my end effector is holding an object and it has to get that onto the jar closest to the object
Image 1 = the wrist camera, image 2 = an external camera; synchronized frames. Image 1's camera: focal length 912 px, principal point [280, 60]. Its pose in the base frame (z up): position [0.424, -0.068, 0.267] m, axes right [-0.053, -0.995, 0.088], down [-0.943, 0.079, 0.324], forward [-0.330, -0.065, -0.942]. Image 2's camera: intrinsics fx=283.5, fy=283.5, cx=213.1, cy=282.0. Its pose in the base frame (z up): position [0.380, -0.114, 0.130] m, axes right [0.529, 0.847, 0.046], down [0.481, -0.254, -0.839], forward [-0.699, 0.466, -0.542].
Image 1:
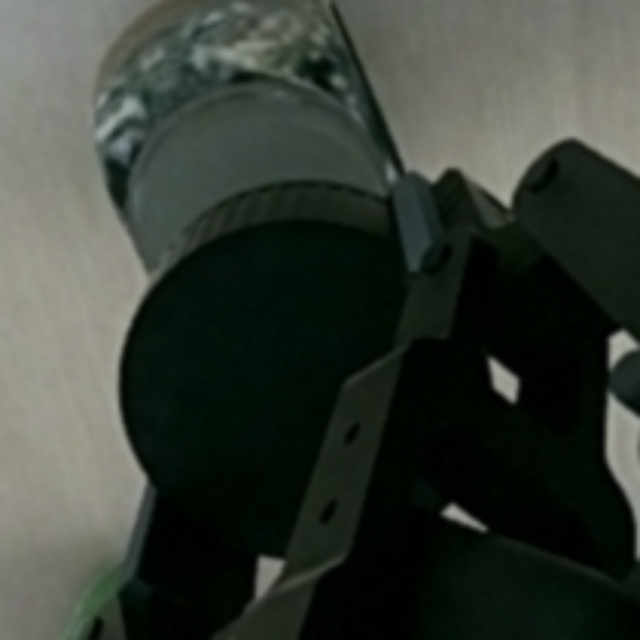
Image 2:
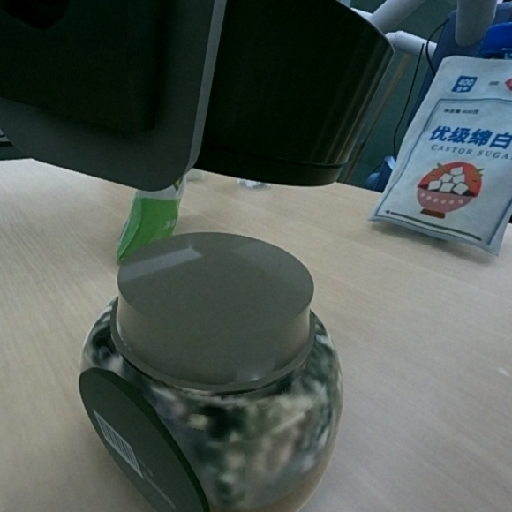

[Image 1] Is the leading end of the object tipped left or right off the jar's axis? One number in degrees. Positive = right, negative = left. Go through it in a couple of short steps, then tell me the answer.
Leading end at [309, 340]
10 mm back along its center line: [306, 368]
If it were straight, that would be at [315, 375]
The difference has a component of 7.6 px left
At about 5.69 px/mm, that's 7.6 / 5.69 = 1.3 mm
Its back end leans asin(1.3 / 10) = 7° that way, so its leading end points right
Answer: 7
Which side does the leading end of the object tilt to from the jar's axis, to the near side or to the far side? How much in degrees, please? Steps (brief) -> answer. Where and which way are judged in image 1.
Leading end at [309, 340]
10 mm back along its center line: [306, 368]
If it were straight, that would be at [315, 375]
The difference has a component of 7.3 px to the near side
At about 4.71 px/mm, that's 7.3 / 4.71 = 1.5 mm
Its back end leans asin(1.5 / 10) = 9° that way, so its leading end points to the far side
Answer: Far side, 9°
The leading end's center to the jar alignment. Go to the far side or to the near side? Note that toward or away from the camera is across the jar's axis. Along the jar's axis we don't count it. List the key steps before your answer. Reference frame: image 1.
Image 1: leading end at [309, 340], jar at [262, 236]
Image 2: leading end at [195, 130], jar at [216, 269]
Let g be the gap along the axis, d the offset away from image 1's camera, and s the offset to the right in image 1
s ≈ 5.8 mm
In image 1 it looks 20.2 mm out along the axis: 0.5 g + 0.87 d - 0.02 s = 20.2
In image 2 it looks 30.0 mm out along the axis: 0.86 g + 0.39 d - 0.32 s = 30.0
Solving: g = 35.8 mm, d = 2.8 mm
Answer: Near side
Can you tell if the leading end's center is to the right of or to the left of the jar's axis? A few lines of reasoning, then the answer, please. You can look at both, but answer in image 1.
Leading end at [309, 340], jar at [262, 236]
Gap along the axis ≈ 35.5 mm
Pushed straight on, it lands at [290, 243]
Its miss has a component of 26.0 px right
Scale that way ≈ 4.5 px/mm
Offset = 26.0 / 4.5 = 5.8 mm
Answer: Right
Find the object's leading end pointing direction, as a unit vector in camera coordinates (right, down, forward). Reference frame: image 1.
[0.07, -0.19, 0.98]
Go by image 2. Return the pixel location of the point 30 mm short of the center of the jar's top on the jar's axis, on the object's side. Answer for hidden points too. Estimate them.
[222, 158]
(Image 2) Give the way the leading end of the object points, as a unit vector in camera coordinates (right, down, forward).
[-0.24, 0.79, 0.56]
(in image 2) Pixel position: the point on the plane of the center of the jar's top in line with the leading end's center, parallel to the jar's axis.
[193, 270]
